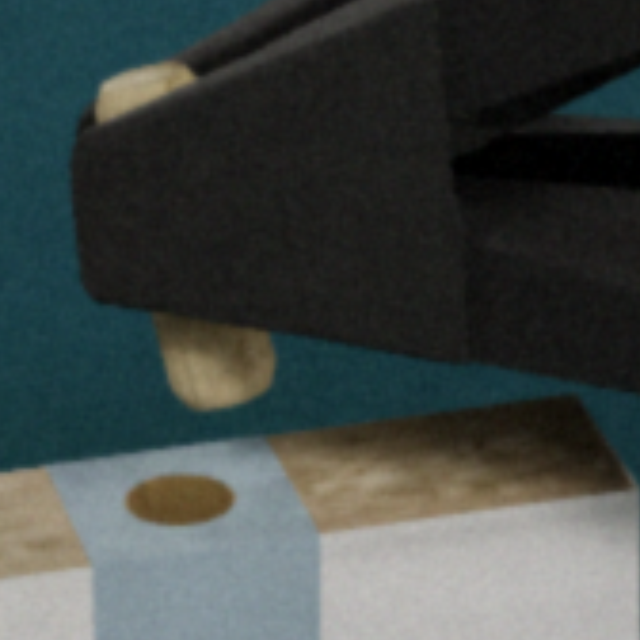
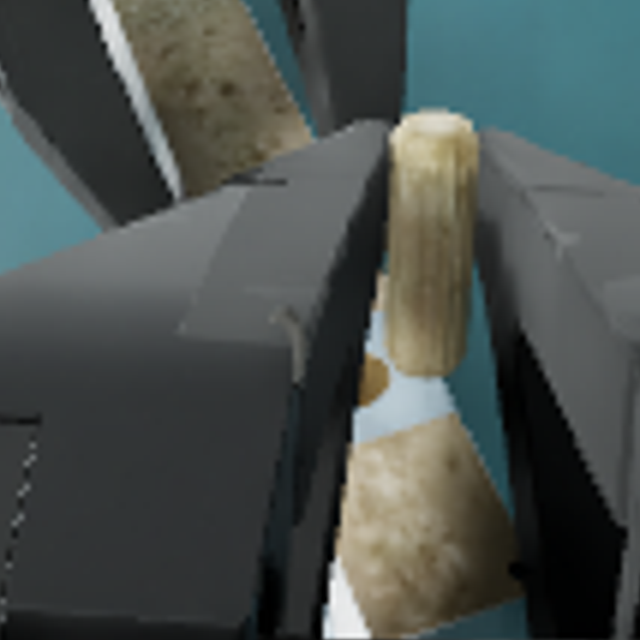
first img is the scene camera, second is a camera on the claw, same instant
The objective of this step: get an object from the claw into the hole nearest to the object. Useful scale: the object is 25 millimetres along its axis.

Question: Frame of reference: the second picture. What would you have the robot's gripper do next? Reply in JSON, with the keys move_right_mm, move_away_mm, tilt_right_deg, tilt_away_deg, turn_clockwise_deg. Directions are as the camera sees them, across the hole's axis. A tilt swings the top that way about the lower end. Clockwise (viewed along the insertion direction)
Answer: {"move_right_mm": -7.4, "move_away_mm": 4.2, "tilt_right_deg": -11, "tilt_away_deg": -12, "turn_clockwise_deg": 0}
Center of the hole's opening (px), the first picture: (179, 500)
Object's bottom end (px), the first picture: (228, 393)
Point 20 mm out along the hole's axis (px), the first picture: (167, 253)
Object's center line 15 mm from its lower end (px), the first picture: (176, 203)
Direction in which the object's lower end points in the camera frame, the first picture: [0.27, 0.93, 0.23]
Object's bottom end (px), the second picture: (424, 362)
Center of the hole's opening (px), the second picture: (351, 381)
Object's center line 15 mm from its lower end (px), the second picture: (431, 222)
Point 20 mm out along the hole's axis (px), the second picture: (320, 227)
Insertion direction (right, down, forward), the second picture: [0.17, 0.82, 0.54]
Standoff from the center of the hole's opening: 5 mm
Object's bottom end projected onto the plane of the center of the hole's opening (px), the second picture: (430, 396)
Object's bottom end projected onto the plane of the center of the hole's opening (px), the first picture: (231, 450)

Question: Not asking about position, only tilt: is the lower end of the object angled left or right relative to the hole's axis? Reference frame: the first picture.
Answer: Right
